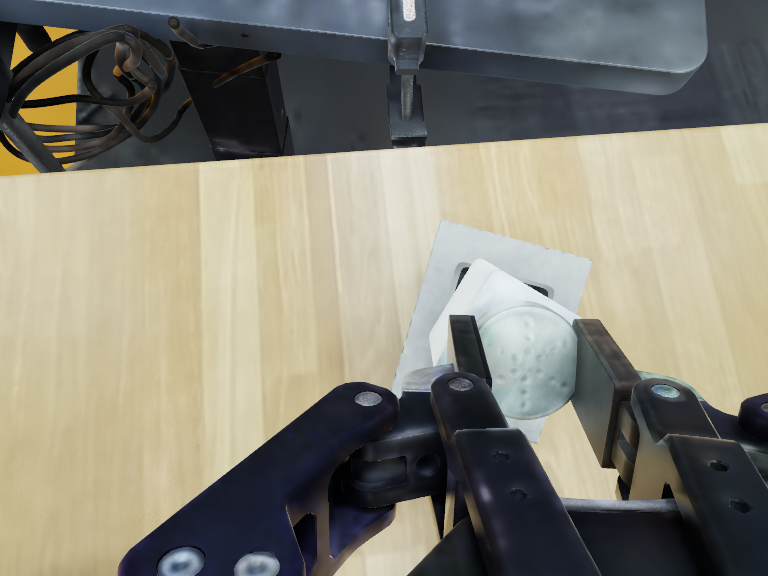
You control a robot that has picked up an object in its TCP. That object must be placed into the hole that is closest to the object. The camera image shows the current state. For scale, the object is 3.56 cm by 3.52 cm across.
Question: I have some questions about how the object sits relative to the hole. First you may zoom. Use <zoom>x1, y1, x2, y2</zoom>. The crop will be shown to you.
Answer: <zoom>310, 170, 560, 420</zoom>
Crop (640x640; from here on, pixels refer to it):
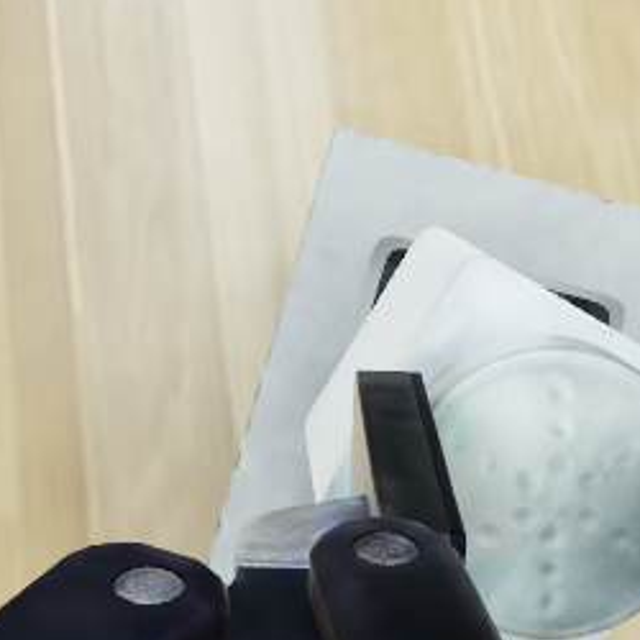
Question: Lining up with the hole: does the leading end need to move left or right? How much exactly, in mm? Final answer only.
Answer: 0 mm
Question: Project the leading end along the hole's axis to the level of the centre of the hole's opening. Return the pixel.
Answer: (469, 387)
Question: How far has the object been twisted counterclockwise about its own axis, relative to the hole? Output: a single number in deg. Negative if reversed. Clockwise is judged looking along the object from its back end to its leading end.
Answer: -15
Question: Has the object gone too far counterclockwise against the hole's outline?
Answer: No
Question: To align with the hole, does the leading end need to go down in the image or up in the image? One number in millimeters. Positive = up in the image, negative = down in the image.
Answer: 0
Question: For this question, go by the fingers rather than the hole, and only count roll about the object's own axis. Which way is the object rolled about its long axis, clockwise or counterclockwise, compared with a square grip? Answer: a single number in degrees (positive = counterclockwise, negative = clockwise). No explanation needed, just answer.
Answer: -29
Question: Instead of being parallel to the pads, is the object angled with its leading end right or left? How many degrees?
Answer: 0°
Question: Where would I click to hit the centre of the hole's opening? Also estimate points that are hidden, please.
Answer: (466, 387)
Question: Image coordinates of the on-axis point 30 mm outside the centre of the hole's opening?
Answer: (463, 392)
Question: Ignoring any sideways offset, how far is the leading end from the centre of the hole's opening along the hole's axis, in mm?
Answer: Hard to tell when looking along the axis: roughly 0 to 16 mm. A side view would help.
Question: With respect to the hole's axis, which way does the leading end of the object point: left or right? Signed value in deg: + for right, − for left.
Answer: -8
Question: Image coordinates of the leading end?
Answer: (468, 389)
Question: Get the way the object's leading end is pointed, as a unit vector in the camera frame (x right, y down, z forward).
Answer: [0.04, -0.11, 0.99]
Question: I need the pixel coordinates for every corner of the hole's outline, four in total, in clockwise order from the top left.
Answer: (378, 230), (631, 301), (557, 549), (307, 471)
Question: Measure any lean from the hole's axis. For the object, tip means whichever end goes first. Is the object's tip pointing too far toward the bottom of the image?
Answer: No
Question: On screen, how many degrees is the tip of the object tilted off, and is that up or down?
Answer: 8°, up
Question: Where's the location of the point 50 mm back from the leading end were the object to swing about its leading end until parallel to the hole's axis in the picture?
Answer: (463, 398)
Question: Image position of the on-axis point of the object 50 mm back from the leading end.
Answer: (528, 464)
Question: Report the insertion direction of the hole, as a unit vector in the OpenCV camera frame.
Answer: [0.19, 0.03, 0.98]
